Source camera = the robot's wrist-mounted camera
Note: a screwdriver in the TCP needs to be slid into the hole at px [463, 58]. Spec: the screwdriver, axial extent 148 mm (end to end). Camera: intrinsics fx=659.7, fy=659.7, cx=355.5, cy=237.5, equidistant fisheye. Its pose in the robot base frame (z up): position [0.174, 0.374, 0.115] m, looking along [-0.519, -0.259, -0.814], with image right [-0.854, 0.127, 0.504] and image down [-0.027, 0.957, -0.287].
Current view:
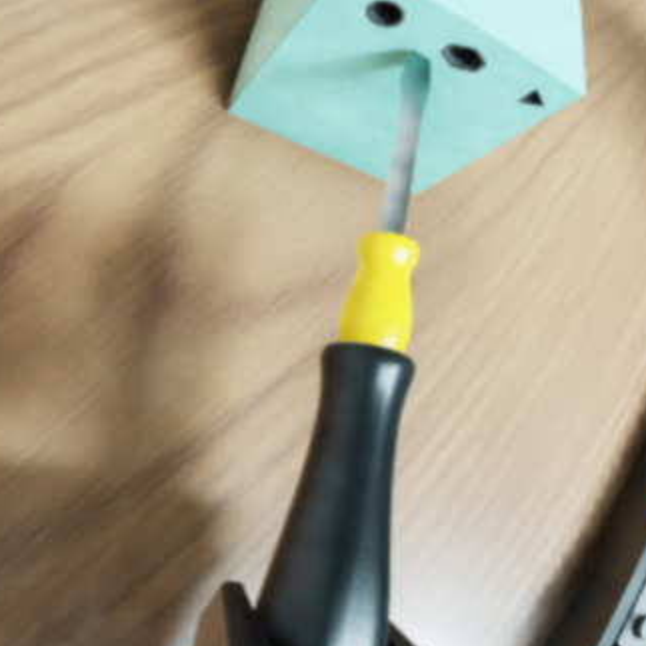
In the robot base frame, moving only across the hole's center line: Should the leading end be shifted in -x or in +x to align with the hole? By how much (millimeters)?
-x, 8.1 mm
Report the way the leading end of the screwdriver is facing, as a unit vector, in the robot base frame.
[-0.31, -0.95, 0.07]
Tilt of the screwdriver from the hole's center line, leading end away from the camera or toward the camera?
toward
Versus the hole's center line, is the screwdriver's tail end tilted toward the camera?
no
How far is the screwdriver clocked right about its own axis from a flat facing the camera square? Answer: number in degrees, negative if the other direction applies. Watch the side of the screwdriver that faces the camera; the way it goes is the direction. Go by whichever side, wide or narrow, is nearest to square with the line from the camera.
34
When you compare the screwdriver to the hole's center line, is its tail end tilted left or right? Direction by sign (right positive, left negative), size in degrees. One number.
-1
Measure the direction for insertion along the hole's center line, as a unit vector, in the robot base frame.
[-0.33, -0.94, 0.00]
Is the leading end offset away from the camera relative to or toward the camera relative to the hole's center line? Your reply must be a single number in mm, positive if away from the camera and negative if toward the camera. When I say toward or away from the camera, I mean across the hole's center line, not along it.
-0.4
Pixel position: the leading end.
(420, 55)
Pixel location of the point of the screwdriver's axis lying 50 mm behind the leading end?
(384, 261)
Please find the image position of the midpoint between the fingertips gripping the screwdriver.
(286, 607)
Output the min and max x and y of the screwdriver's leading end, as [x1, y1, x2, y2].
[409, 48, 431, 61]
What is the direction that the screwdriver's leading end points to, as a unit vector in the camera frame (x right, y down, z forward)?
[0.18, -0.92, 0.35]
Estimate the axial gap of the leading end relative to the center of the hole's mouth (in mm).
1.2 mm
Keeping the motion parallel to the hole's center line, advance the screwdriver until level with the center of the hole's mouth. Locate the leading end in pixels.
(420, 51)
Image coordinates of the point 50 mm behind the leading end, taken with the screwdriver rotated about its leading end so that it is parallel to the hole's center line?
(390, 255)
